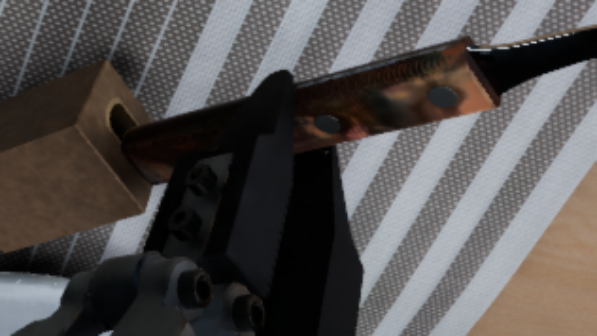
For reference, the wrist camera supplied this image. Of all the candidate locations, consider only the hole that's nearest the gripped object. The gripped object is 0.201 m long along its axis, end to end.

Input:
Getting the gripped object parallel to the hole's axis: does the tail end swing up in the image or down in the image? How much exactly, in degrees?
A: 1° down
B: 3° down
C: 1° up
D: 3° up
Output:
D
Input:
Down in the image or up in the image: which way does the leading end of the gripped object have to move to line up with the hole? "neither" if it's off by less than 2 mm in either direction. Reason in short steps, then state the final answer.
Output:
Leading end at x=138, y=157, hole at x=129, y=133
Gap along the axis ≈ 0.8 mm
Pushed straight in, it lands at x=136, y=158
Its miss has a component of 25.8 px down in the image
Scale that way ≈ 3.58 px/mm
Offset = 25.8 / 3.58 = 7.2 mm
Final answer: Up
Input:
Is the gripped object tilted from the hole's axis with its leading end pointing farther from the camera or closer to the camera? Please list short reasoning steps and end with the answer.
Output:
If it were straight, the gripped object would be seen about 58° from end-on
It's seen about 46° from end-on
Its tail end leans 58 - 46 = 12° closer to the camera, so its leading end points farther from the camera
Final answer: Farther
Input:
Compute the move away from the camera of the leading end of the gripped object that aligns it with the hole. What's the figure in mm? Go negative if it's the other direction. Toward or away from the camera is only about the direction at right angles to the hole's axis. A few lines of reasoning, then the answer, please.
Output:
Leading end at x=138, y=157, hole at x=129, y=133
Gap along the axis ≈ 0.8 mm
Pushed straight in, it lands at x=136, y=158
Its miss has a component of 1.0 px closer to the camera
Scale that way ≈ 1.88 px/mm
Offset = 1.0 / 1.88 = 0.5 mm
Final answer: 0.5
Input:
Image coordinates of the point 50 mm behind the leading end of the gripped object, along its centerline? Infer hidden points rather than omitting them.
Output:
x=283, y=121
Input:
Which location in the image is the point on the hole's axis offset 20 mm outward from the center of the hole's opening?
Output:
x=187, y=112
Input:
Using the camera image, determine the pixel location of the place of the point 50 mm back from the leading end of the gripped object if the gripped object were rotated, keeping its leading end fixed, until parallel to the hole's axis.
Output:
x=297, y=105
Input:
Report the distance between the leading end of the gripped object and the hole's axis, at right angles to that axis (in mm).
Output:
7.2 mm
